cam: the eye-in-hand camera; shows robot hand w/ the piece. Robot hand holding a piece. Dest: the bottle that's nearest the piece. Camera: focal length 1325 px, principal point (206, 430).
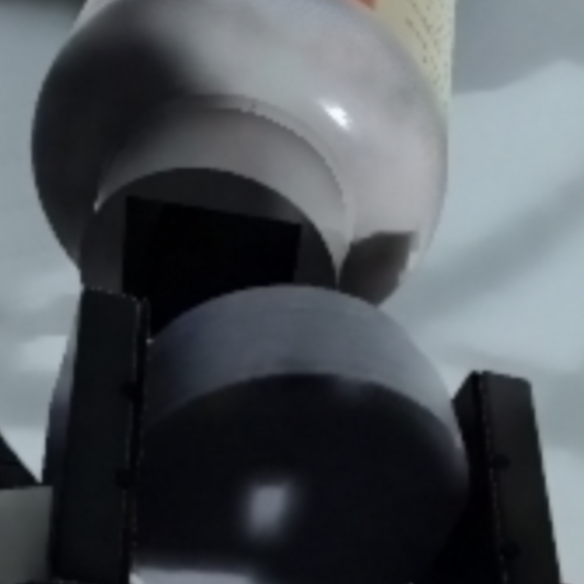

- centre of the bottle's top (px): (206, 281)
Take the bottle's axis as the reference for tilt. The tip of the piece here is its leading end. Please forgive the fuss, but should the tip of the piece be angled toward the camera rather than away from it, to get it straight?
Yes
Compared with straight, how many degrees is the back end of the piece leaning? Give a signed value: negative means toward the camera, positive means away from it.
-2°
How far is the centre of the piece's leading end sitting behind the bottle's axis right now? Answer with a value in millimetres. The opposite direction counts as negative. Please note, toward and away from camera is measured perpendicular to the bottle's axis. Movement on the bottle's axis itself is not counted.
+5
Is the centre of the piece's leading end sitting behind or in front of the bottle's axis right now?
behind
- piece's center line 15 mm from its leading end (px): (288, 502)
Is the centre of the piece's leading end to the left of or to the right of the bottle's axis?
right
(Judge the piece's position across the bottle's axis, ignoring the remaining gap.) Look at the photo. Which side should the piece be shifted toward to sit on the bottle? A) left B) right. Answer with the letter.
A
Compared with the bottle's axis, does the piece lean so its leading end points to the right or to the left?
left
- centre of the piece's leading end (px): (276, 411)
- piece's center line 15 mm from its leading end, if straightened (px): (259, 501)
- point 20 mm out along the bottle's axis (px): (177, 387)
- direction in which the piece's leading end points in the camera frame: [-0.05, -0.67, 0.74]
